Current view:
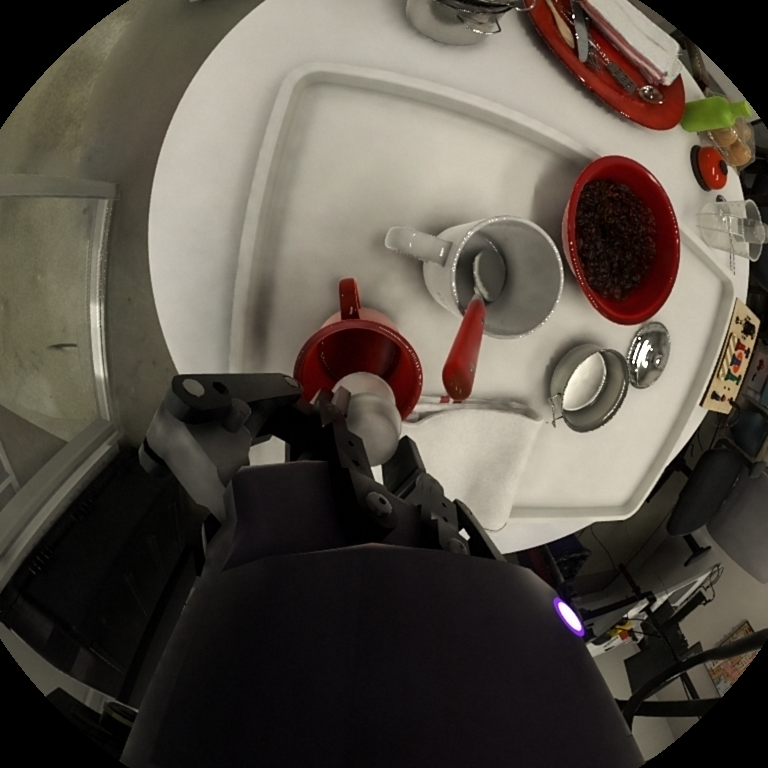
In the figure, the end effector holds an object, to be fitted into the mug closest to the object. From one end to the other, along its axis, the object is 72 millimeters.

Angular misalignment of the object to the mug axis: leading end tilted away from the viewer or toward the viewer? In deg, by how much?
away, 13 degrees

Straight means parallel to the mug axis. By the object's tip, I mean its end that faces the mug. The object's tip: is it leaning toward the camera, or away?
away

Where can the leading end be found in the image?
(361, 405)

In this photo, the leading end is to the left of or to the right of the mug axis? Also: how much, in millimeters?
right, 3.3 mm

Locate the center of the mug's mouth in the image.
(357, 384)

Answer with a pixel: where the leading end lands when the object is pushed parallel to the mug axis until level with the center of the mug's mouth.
(362, 398)

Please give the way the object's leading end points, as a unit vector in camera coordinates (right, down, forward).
[-0.11, -0.18, 0.98]

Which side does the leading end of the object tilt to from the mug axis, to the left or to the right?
left

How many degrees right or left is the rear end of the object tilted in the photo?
3° right.

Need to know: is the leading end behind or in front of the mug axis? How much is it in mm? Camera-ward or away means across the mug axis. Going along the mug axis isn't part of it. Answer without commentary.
behind, 10.6 mm

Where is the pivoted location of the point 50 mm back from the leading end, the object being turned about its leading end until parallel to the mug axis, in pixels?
(361, 447)
